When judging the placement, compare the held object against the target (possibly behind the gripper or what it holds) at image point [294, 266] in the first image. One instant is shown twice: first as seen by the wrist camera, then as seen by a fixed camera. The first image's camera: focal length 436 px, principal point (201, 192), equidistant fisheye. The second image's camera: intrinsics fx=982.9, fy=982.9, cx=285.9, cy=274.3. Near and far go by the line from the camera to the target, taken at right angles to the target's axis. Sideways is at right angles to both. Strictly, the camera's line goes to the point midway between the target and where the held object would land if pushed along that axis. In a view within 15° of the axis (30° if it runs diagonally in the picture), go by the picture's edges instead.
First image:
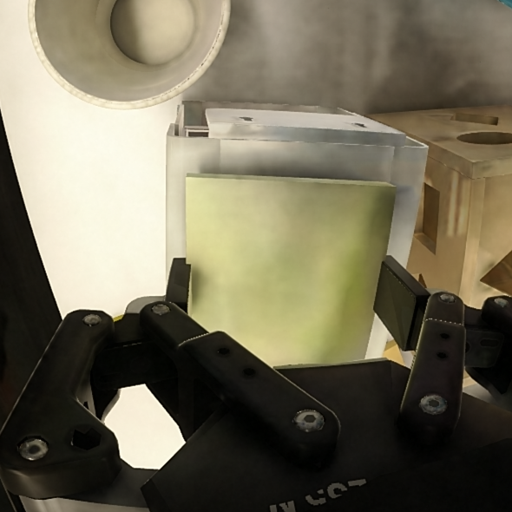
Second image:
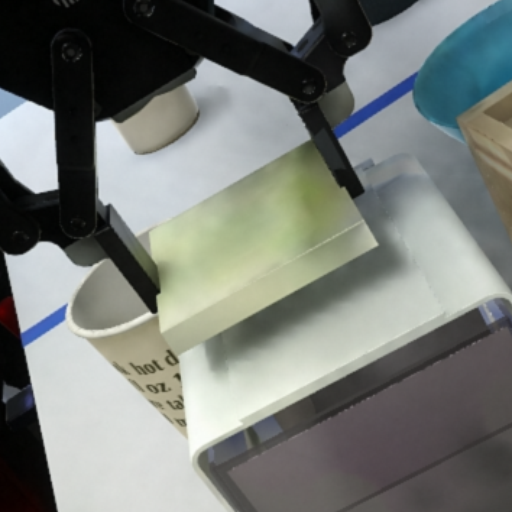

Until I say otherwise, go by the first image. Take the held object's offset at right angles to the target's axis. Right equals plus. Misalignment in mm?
-5.4 mm

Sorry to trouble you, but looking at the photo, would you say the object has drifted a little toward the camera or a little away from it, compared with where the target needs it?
toward

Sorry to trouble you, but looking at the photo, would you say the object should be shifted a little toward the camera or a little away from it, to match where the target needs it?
away

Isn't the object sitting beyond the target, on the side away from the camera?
No

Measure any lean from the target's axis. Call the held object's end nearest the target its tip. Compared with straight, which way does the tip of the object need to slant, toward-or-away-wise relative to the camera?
Toward the camera
